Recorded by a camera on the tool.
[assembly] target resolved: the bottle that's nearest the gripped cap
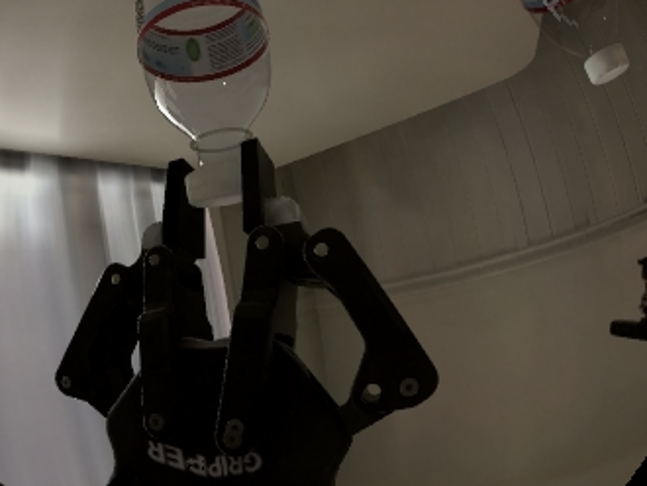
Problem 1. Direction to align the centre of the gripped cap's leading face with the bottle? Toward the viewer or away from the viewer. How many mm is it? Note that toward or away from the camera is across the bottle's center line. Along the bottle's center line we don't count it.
Can't tell exactly from this view: probably between 6 mm toward and 7 mm away. A closer look or another angle would help.
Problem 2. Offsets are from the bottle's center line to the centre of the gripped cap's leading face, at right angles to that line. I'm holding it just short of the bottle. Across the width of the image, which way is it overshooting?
To the left.
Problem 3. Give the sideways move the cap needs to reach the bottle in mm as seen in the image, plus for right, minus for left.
+3 mm
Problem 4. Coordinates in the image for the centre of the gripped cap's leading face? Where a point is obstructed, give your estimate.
(219, 173)
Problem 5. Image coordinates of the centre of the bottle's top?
(225, 164)
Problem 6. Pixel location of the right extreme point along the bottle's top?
(252, 159)
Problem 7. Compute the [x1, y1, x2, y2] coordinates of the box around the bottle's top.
[199, 154, 251, 172]
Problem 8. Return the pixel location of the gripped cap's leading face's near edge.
(217, 164)
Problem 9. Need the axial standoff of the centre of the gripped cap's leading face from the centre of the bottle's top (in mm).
5 mm
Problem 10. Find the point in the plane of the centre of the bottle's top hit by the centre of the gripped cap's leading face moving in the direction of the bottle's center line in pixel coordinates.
(217, 162)
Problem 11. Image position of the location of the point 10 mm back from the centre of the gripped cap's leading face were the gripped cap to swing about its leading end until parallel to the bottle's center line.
(223, 196)
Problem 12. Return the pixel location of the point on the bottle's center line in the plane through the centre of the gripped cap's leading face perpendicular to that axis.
(227, 174)
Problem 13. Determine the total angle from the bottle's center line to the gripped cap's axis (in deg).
1°
